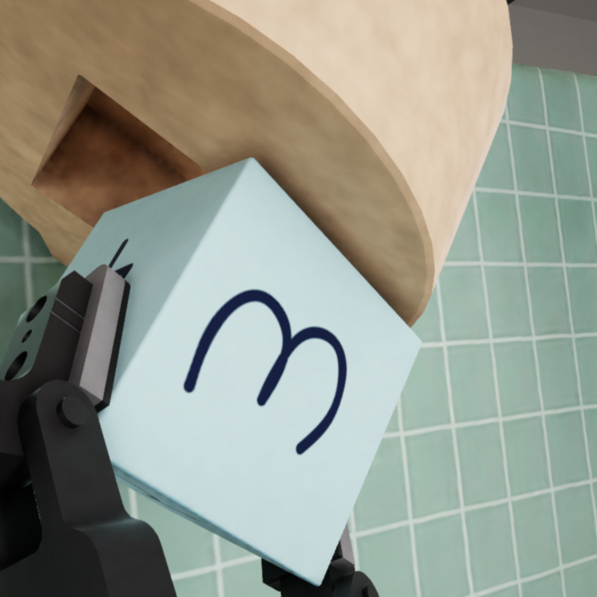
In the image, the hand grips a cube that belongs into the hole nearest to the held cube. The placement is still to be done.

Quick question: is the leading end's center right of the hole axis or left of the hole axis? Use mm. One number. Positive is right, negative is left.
31.6

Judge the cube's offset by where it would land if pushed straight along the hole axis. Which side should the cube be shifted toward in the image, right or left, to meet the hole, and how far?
Left, 31.6 mm

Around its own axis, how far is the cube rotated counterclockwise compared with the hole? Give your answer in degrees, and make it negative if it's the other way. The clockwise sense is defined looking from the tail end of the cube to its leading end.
-12

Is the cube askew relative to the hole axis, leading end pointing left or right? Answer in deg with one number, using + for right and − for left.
1

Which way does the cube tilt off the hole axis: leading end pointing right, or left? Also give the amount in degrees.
right, 1 degree

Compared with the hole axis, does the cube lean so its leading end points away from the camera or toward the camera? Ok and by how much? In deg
0 degrees

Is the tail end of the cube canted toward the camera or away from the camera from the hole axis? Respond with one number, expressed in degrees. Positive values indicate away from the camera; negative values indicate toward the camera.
0

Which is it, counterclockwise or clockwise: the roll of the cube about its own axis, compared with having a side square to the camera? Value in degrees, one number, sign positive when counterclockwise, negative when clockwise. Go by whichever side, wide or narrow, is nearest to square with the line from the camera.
-32
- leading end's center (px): (250, 271)
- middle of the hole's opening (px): (154, 215)
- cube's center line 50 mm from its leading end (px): (165, 428)
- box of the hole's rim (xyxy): [30, 73, 316, 299]
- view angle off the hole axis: 65 degrees
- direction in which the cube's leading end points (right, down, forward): [0.47, -0.83, 0.29]
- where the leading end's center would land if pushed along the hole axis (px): (255, 261)
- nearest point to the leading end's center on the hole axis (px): (148, 224)
